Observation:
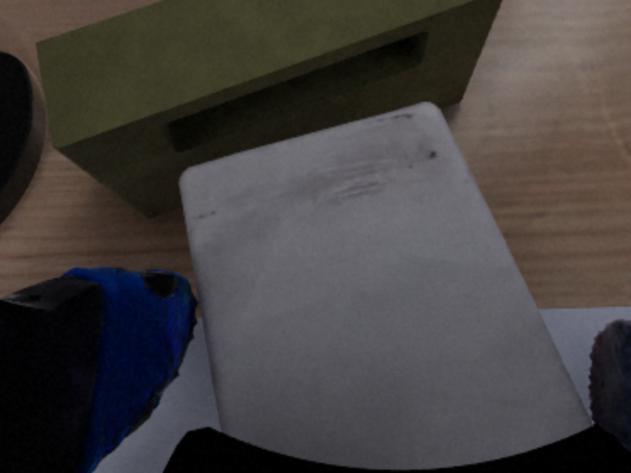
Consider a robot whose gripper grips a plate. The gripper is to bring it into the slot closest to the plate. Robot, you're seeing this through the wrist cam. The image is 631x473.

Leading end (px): (310, 141)
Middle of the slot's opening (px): (299, 93)
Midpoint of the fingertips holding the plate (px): (380, 318)
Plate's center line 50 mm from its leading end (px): (383, 367)
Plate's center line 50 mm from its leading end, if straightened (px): (398, 363)
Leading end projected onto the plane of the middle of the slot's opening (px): (293, 99)
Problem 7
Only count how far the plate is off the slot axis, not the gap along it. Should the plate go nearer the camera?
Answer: Yes
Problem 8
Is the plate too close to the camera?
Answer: No.
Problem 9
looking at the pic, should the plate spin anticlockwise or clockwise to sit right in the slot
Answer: anticlockwise
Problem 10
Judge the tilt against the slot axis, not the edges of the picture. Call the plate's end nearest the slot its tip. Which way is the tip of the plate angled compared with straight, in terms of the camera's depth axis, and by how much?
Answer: Away from the camera, 6°
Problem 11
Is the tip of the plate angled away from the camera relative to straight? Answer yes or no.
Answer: yes
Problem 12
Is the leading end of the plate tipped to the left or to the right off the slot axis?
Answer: Right
